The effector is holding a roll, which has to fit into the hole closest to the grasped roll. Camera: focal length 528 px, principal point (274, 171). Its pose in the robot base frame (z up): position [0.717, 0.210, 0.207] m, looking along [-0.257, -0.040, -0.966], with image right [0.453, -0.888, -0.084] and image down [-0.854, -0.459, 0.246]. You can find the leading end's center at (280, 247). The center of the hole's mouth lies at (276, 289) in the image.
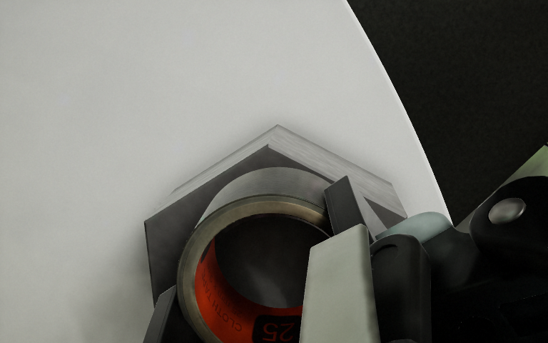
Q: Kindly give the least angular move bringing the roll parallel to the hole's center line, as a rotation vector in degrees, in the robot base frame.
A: [0, -1, 0]

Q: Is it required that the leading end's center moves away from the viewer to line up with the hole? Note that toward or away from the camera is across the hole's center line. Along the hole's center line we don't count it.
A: yes

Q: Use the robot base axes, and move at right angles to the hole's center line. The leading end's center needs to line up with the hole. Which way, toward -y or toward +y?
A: -y

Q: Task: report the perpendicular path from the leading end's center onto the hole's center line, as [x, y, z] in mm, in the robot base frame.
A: [-16.3, -6.3, 0.0]

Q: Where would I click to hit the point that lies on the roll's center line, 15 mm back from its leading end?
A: (276, 269)

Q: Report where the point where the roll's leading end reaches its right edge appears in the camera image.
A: (362, 261)

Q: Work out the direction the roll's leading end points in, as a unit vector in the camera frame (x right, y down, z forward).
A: [0.07, -0.24, 0.97]

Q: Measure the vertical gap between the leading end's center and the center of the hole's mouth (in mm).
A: 8.6

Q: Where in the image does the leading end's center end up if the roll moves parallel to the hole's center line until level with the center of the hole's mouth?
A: (282, 235)
